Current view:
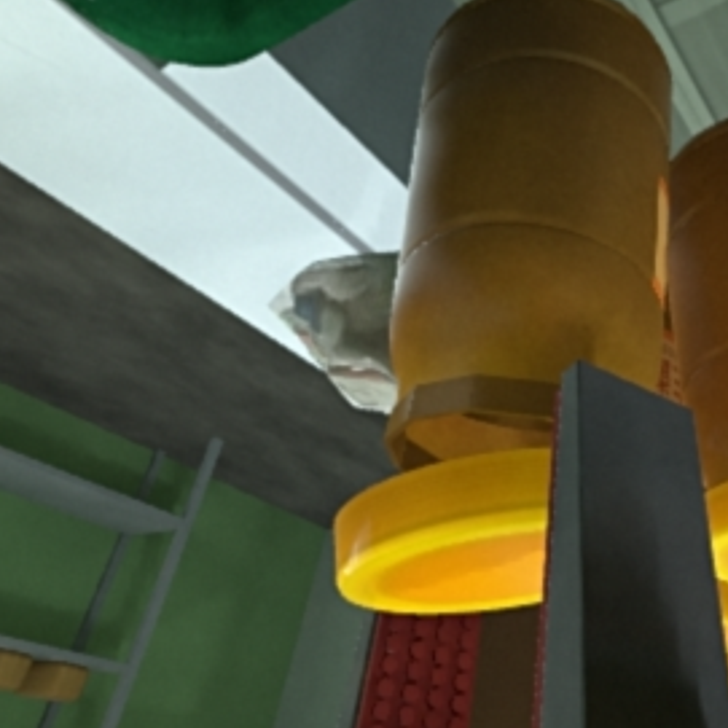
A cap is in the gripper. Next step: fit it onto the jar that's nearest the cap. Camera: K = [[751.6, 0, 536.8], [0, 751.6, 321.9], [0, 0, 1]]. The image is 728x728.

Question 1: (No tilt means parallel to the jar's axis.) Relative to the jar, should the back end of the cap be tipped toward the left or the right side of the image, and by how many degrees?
Toward the left side, 15 degrees
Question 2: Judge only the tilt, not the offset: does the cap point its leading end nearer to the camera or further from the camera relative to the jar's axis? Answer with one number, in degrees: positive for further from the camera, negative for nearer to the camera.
0
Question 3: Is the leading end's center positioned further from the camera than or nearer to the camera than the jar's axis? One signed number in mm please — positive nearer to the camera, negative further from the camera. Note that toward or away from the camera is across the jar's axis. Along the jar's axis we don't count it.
10.0
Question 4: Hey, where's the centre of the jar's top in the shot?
[512, 468]
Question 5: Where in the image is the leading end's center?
[502, 513]
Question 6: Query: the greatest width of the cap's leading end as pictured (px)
330
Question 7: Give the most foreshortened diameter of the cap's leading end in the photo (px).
103
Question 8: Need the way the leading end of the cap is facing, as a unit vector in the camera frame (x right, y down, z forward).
[-0.14, -0.84, 0.52]
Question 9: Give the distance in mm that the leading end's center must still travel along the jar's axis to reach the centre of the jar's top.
12.7 mm
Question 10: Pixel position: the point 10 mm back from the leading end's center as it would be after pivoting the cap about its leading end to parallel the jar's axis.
[494, 568]
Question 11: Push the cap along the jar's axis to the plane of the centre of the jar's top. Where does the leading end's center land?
[511, 448]
